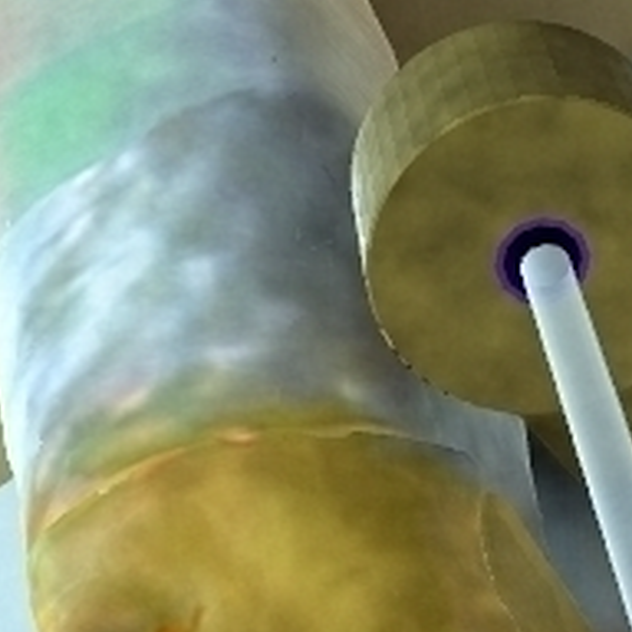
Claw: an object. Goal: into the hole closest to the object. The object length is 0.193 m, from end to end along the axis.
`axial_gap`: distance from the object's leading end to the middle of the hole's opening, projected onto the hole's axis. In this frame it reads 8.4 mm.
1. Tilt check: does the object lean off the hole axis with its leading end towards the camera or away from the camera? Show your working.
Leading end at [545, 266]
30 mm back along its center line: [594, 414]
If it were straight, that would be at [585, 389]
The difference has a component of 27.9 px away from the camera
At about 8.16 px/mm, that's 27.9 / 8.16 = 3.4 mm
Its tail end leans asin(3.4 / 30) = 7° that way, so its leading end points towards the camera
=> towards

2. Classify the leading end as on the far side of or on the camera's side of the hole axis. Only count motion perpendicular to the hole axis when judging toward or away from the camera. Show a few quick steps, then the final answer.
Leading end at [545, 266], hole at [542, 261]
Gap along the axis ≈ 8.4 mm
Pushed straight in, it lands at [535, 235]
Its miss has a component of 26.8 px towards the camera
Scale that way ≈ 7.42 px/mm
Offset = 26.8 / 7.42 = 3.6 mm
=> camera's side
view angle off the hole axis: 27 degrees
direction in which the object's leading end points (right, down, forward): [-0.17, -0.51, 0.84]
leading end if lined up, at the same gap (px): [552, 292]
